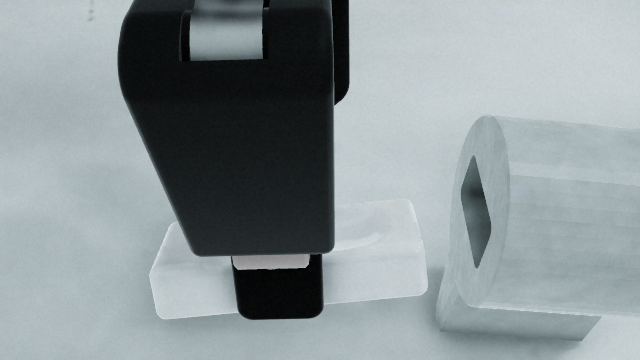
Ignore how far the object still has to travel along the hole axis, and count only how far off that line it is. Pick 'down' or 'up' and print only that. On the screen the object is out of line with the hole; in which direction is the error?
down
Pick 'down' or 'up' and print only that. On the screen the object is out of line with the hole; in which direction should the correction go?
up
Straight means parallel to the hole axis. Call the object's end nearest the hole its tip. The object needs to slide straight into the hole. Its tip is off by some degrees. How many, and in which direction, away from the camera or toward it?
7 degrees, toward the camera.
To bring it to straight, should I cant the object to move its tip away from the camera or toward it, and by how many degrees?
Tip away from the camera, 7°
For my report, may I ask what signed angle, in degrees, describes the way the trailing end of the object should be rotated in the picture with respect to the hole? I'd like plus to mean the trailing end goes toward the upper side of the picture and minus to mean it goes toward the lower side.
+10°
